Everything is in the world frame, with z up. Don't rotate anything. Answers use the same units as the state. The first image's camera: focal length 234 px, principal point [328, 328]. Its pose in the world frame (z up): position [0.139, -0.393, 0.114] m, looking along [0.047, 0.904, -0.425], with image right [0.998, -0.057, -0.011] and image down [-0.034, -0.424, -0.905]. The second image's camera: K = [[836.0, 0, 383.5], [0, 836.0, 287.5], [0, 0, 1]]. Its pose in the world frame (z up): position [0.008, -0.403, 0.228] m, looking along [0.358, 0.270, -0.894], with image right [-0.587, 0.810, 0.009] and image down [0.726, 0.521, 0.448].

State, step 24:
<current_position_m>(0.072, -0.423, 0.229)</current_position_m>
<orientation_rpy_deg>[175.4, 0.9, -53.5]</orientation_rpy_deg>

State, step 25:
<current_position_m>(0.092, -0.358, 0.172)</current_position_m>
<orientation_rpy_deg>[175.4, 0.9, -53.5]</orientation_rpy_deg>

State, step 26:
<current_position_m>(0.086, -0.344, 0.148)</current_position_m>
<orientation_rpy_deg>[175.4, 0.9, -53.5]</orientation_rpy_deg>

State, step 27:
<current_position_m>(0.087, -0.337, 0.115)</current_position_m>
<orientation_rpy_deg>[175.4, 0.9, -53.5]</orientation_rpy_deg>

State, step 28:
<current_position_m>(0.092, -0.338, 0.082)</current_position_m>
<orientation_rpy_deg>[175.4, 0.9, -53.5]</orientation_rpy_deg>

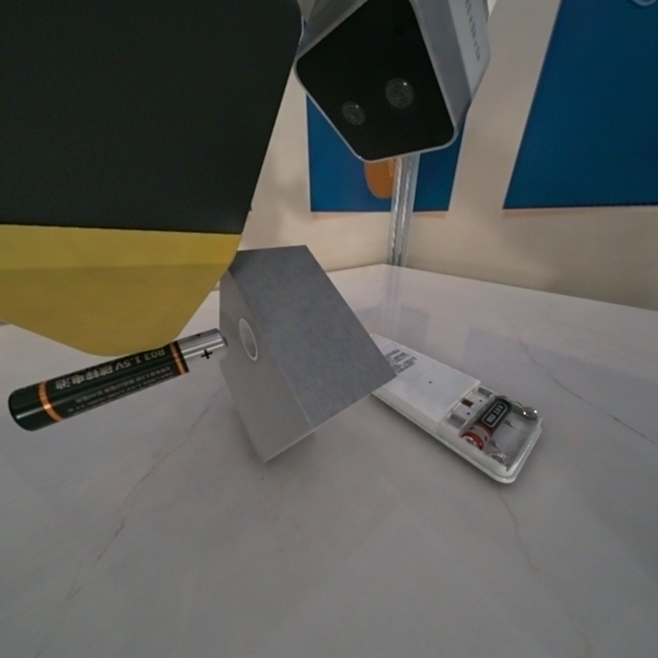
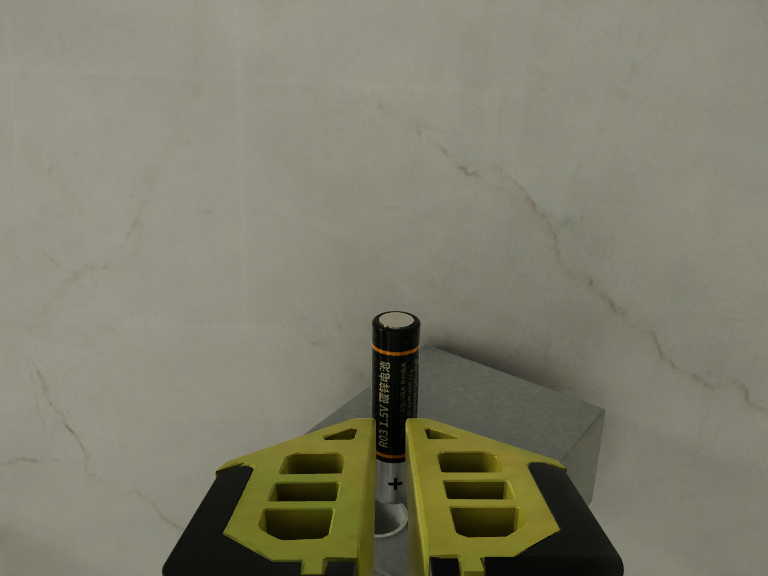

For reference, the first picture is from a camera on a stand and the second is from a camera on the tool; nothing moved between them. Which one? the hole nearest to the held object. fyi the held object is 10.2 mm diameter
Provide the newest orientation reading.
[175.4, 0.9, -53.5]

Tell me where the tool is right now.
(0.092, -0.338, 0.082)

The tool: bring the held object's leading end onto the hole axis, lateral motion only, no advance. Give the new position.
(0.094, -0.341, 0.082)

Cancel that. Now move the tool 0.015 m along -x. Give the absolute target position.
(0.077, -0.338, 0.082)
